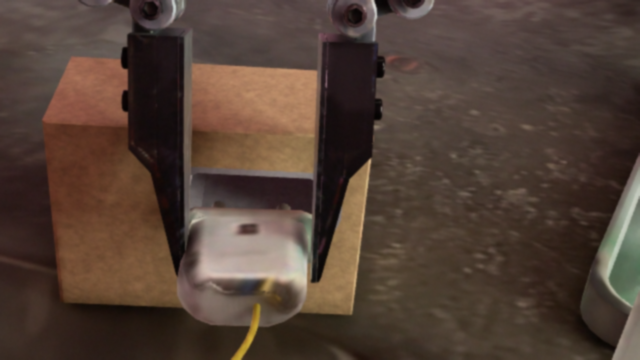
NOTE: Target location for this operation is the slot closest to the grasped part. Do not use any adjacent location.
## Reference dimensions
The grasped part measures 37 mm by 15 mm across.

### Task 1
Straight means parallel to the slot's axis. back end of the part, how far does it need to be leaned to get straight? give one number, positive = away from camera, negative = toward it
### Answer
+8.9°
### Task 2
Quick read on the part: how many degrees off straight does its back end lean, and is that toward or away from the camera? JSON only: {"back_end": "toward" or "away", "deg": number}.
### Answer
{"back_end": "toward", "deg": 8.9}
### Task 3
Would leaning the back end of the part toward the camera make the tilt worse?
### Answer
Yes
